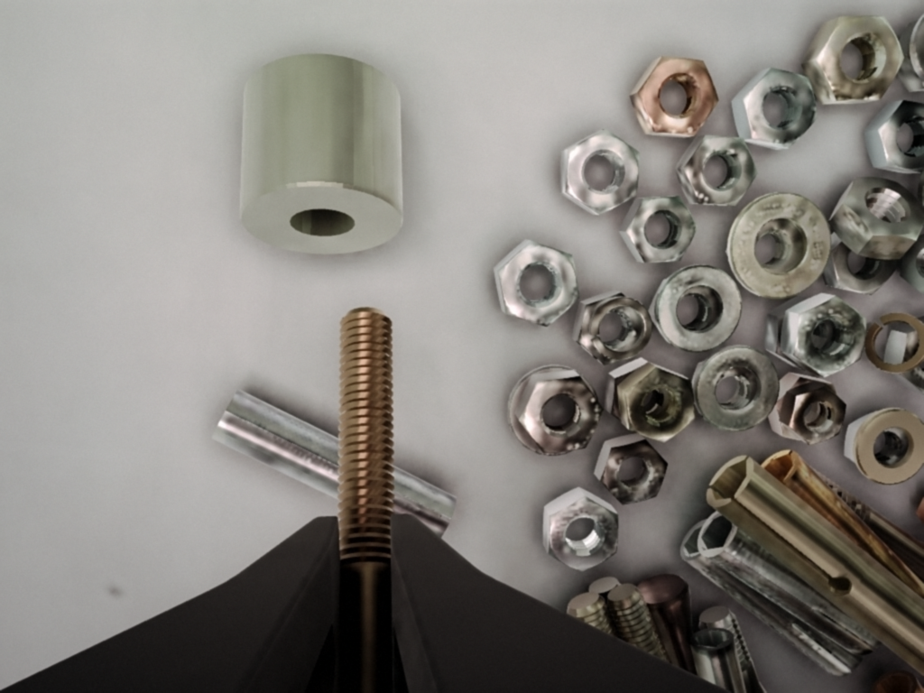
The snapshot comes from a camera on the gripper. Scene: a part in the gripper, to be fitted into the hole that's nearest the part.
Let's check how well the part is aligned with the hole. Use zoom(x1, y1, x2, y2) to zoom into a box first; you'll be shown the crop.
zoom(120, 150, 520, 550)
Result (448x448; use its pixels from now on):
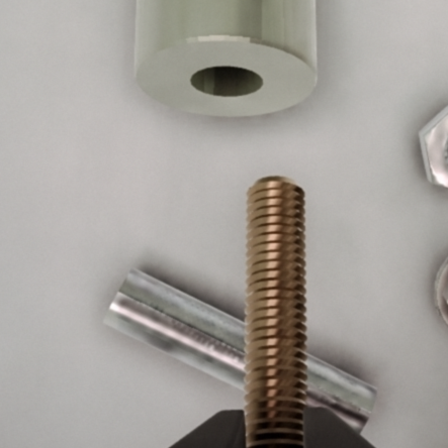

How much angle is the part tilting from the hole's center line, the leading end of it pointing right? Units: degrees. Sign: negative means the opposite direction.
1

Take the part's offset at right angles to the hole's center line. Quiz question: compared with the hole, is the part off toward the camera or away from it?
Toward it

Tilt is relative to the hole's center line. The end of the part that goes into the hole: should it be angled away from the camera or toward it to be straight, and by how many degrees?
Toward the camera, 9°
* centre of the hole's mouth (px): [226, 81]
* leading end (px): [275, 186]
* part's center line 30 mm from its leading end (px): [275, 409]
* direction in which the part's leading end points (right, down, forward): [-0.05, -0.90, 0.43]

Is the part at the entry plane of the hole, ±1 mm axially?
no
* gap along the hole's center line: 16.7 mm
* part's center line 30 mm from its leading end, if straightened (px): [278, 415]
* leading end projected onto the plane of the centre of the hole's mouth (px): [274, 72]
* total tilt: 9°
